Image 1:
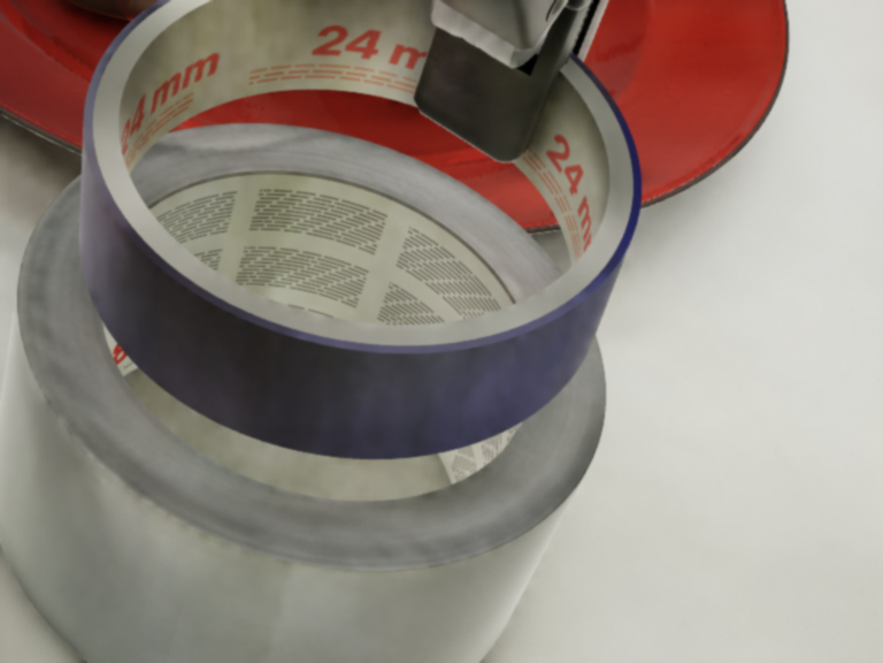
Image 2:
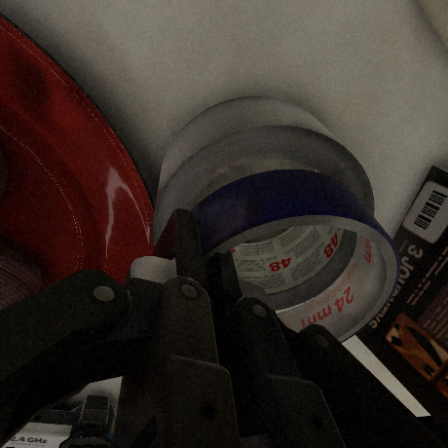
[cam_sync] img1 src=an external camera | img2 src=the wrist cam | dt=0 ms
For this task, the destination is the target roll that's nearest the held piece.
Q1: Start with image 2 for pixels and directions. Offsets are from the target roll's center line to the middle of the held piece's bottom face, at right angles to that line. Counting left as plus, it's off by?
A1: 1 mm
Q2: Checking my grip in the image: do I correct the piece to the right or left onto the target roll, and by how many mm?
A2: Right, 1 mm
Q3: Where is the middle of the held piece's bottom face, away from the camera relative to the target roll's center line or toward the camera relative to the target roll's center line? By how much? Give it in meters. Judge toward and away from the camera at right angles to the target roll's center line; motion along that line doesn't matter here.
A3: 0.000 m
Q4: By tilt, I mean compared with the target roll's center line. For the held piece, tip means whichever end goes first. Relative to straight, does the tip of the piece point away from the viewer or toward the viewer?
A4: toward
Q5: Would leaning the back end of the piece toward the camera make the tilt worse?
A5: No
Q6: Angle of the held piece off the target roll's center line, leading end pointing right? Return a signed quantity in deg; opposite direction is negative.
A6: -2
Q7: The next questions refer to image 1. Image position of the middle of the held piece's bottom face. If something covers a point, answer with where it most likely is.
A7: [347, 246]
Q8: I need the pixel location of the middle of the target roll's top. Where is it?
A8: [324, 322]
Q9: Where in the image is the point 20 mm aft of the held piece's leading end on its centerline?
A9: [364, 159]
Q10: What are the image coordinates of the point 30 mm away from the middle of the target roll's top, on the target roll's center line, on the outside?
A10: [368, 194]
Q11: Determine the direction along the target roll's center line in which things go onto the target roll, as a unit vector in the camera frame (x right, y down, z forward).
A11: [-0.28, 0.68, 0.68]
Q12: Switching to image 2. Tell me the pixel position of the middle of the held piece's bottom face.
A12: [270, 260]
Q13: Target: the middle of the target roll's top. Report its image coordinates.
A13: [265, 237]
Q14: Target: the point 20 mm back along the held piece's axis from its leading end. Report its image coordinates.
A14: [283, 296]
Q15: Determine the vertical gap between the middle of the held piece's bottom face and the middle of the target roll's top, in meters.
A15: 0.017 m
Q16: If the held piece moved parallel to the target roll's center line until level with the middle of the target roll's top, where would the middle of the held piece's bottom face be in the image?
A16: [263, 237]
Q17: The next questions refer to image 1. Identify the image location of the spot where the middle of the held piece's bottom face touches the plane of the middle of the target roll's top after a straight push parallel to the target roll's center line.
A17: [323, 317]
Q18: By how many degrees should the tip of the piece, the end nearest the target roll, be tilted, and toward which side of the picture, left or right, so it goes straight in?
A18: 5° to the left
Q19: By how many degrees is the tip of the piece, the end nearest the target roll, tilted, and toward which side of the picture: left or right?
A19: 5° to the right
